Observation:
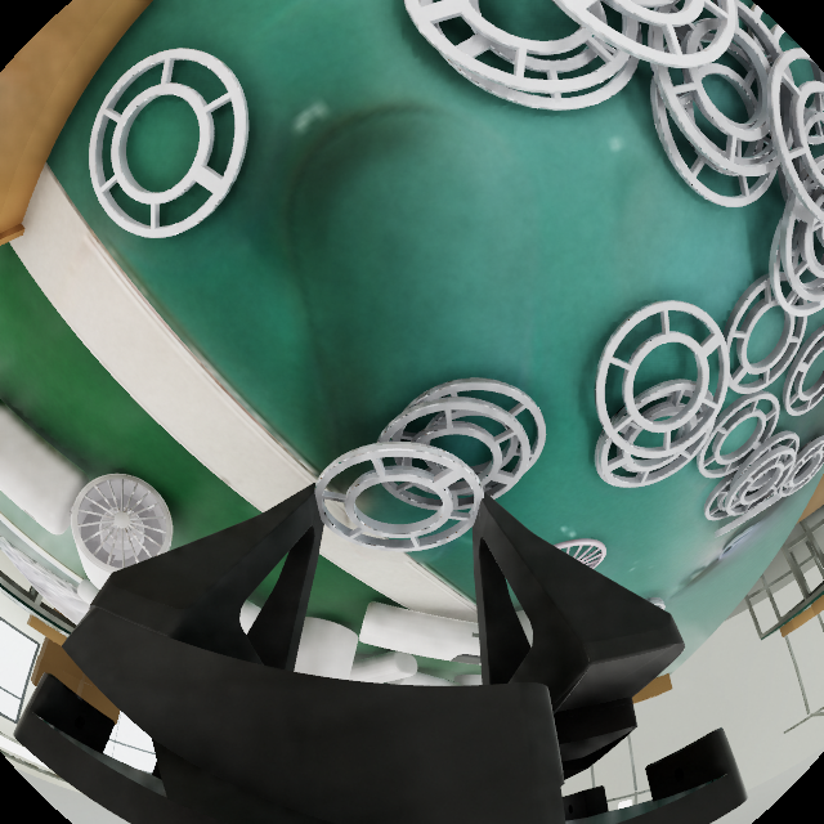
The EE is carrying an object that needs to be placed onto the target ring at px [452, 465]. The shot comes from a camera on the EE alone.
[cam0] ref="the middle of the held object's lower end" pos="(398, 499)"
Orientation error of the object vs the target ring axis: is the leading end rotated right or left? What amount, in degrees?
1.3 deg left
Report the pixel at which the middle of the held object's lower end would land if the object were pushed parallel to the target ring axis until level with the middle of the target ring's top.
(399, 470)
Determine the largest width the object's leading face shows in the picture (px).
161
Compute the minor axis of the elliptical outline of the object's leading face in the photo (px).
100
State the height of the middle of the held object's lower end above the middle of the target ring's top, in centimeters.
1.21
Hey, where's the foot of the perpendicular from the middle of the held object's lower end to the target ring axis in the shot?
(455, 493)
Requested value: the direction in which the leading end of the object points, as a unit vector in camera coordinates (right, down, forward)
[-0.02, -0.63, 0.78]
